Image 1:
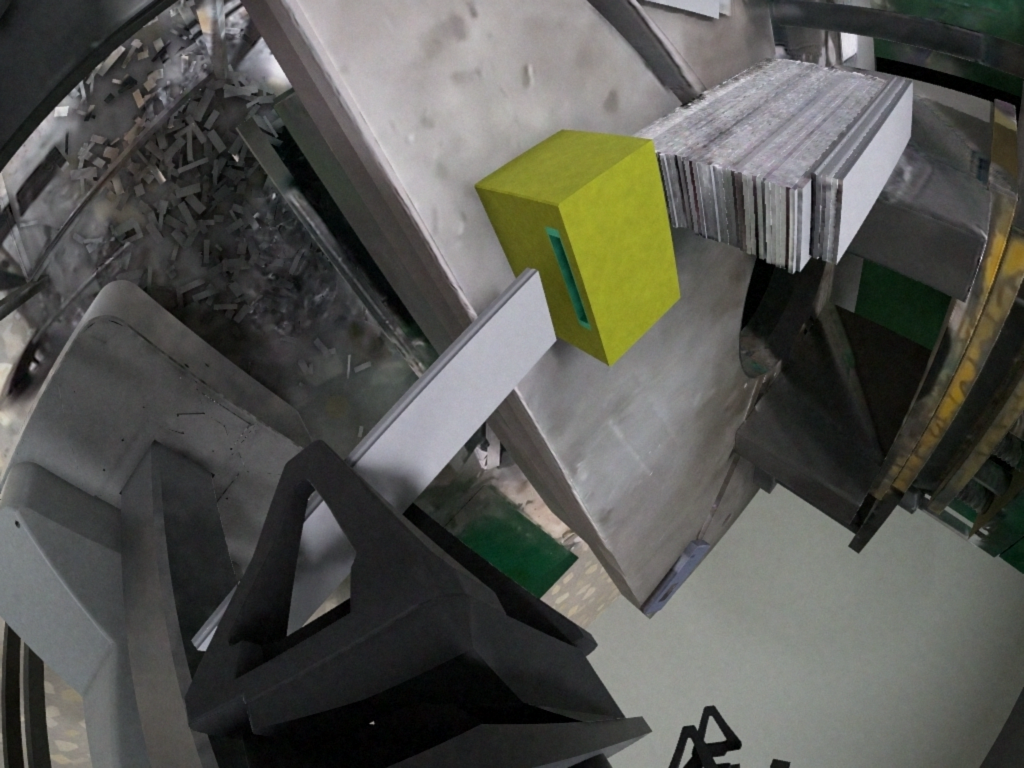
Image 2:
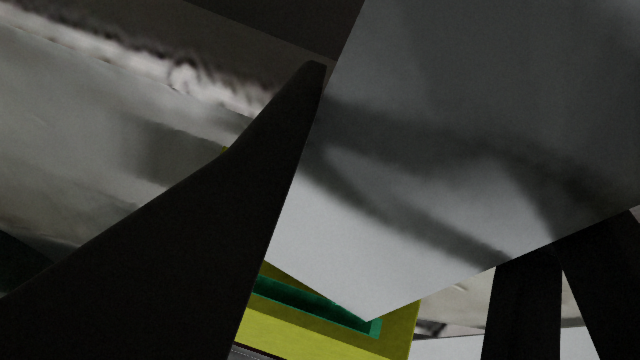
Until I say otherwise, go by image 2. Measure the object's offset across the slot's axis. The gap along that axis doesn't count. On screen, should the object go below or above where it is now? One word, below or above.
below

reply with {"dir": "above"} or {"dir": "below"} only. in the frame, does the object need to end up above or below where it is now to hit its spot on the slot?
{"dir": "below"}

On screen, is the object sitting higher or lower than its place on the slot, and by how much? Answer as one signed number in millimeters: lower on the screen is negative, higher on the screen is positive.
+4 mm

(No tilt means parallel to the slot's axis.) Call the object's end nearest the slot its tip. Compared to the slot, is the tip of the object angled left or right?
Right.

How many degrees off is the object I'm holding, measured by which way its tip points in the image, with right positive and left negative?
4°

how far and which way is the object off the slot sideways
2 mm left

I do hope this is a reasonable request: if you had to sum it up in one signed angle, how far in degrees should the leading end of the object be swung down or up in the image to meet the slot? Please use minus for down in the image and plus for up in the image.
-5°

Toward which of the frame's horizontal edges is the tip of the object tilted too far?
Toward the top edge

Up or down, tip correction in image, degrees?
Down 5°

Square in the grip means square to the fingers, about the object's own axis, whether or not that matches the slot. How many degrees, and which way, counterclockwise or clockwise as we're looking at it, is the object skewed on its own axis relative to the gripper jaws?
14 degrees clockwise

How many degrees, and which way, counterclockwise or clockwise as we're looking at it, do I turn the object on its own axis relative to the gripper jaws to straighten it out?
14 degrees counterclockwise

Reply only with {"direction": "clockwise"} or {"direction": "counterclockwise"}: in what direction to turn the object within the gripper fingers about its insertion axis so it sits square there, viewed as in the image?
{"direction": "counterclockwise"}

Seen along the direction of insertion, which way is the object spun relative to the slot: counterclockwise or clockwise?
It's spun clockwise.

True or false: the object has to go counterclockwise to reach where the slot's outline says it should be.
True.
